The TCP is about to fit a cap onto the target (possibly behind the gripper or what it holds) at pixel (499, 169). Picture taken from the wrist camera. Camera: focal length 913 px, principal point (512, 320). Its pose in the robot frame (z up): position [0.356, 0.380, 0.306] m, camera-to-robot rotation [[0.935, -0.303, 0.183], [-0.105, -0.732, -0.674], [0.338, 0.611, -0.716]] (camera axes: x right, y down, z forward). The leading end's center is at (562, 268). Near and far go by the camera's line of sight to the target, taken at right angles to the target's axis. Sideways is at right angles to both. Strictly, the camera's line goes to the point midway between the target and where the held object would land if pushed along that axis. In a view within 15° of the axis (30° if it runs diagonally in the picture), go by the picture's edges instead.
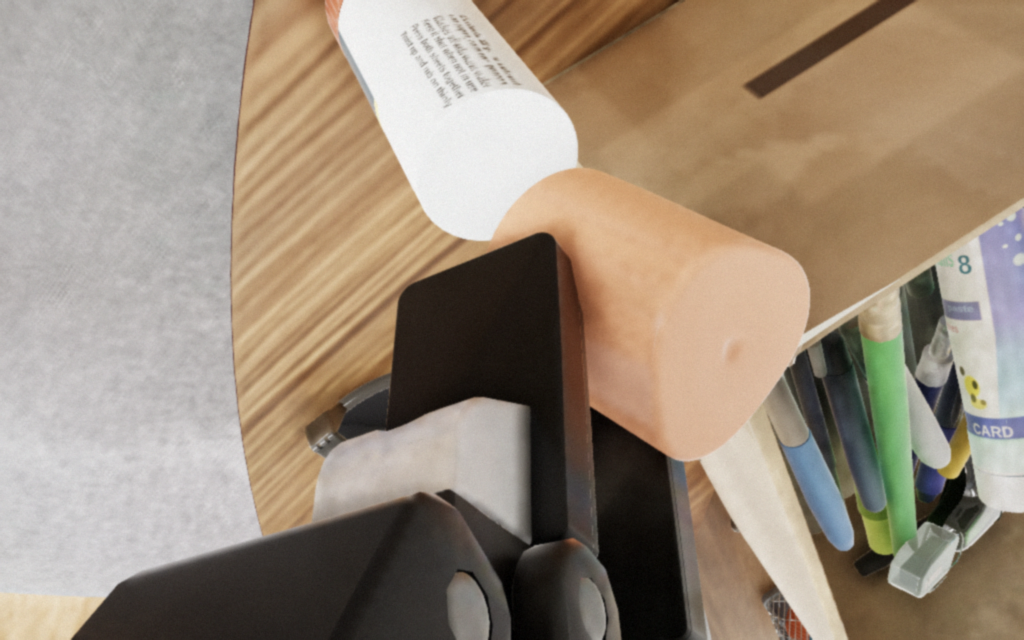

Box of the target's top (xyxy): [416, 90, 579, 240]
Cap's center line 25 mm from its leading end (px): (700, 334)
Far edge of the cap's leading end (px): (603, 327)
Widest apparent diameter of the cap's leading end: 206 px
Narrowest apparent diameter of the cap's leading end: 145 px
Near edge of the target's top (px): (457, 106)
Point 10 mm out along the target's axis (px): (521, 202)
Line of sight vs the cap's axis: 45°
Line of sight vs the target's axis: 36°
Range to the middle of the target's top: 14.5 cm
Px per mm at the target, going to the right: 6.4
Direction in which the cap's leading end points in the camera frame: [-0.60, -0.35, 0.72]
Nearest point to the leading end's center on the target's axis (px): (564, 267)
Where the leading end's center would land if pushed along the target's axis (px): (497, 170)
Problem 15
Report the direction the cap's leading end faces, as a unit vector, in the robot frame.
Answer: [-0.32, -0.17, -0.93]
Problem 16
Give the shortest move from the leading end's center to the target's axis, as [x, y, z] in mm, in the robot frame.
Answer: [0.3, 0.0, 0.0]
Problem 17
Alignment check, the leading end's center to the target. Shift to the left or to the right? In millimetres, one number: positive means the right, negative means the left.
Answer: 0.3
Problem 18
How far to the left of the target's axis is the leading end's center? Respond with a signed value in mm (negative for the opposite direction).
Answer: 0.3
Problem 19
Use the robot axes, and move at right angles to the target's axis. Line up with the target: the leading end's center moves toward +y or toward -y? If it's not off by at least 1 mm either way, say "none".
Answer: none
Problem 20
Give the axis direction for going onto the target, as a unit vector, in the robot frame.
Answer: [0.00, 0.00, -1.00]
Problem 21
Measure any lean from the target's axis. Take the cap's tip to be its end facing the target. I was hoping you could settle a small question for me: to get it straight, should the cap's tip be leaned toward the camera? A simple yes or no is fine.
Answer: Yes
